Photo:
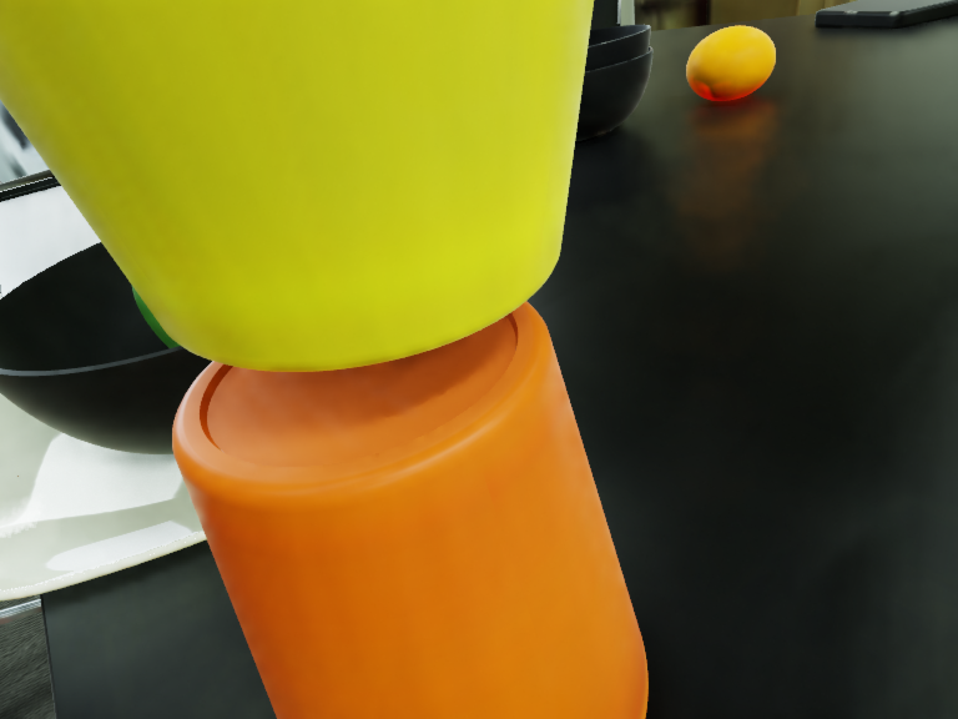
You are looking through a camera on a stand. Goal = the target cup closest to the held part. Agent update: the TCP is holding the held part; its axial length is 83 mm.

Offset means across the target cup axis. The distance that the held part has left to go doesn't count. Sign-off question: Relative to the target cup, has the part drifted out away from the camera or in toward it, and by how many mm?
Out away from the camera, 4 mm
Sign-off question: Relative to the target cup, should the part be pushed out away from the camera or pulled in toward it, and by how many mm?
In toward the camera, 4 mm
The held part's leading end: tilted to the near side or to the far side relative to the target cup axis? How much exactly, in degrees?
3 degrees to the far side
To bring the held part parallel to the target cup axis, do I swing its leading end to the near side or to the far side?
Near side
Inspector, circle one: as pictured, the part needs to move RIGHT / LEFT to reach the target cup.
Left
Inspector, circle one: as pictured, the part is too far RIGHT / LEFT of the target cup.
Right
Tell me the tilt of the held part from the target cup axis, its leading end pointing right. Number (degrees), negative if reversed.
-4
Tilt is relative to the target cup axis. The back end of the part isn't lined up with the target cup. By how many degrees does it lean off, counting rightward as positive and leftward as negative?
+4°
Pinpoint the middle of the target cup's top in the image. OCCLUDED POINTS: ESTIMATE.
(361, 354)
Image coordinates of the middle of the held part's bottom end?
(367, 265)
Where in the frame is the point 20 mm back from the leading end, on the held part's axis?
(333, 117)
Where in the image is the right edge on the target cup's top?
(533, 300)
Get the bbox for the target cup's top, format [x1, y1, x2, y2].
[167, 273, 546, 490]
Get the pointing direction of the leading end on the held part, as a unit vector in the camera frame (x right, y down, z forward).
[0.10, 0.82, 0.56]
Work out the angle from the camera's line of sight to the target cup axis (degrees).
61
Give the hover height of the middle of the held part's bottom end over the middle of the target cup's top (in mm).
11
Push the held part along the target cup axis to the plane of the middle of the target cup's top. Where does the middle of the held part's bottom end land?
(387, 331)
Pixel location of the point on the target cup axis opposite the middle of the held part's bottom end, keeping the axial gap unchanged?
(338, 286)
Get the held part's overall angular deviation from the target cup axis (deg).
5
